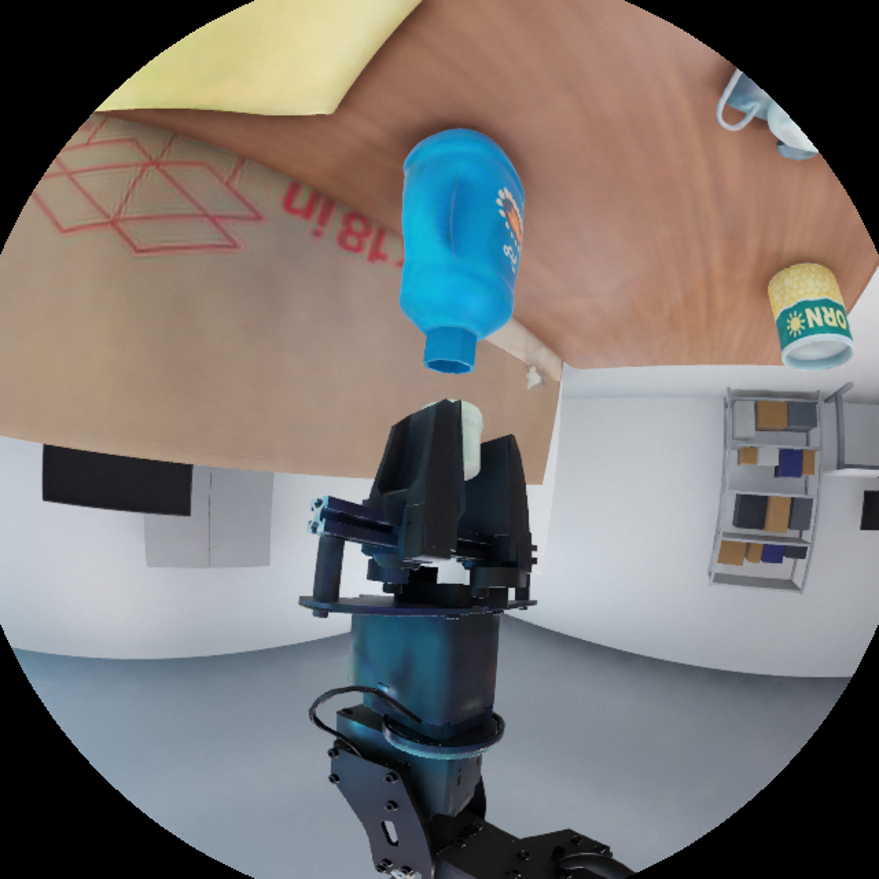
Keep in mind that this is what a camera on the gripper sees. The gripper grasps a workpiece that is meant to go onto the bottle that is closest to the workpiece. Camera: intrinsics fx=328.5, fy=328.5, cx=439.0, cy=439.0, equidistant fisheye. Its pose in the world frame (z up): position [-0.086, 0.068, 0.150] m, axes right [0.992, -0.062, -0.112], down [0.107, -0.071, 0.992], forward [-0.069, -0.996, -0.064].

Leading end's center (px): (449, 417)
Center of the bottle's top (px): (449, 366)
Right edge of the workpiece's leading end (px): (481, 417)
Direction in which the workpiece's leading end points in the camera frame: [-0.02, -0.87, 0.49]
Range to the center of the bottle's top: 12.8 cm
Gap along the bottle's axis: 19.0 mm
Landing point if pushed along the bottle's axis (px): (454, 371)

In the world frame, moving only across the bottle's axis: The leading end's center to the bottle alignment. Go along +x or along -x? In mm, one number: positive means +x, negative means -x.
-1.9

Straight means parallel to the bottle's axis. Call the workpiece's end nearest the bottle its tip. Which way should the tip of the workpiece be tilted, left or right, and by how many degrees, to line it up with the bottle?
Right, 7 degrees

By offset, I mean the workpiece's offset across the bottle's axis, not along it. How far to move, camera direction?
5.2 mm toward the camera.

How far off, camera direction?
5.2 mm too far from the camera.

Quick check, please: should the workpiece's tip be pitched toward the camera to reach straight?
Yes

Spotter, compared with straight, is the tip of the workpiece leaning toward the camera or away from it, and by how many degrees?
Away from the camera, 26°

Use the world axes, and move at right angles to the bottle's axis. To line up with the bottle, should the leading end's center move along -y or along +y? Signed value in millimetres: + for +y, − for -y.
5.3

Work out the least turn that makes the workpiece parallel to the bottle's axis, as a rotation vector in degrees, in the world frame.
[25, -9, 0]

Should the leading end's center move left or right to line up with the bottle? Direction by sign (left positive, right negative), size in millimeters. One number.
2.2

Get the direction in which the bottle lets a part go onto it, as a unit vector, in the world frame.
[0.00, 0.00, -1.00]

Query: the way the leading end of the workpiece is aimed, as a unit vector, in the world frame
[-0.15, -0.42, -0.89]
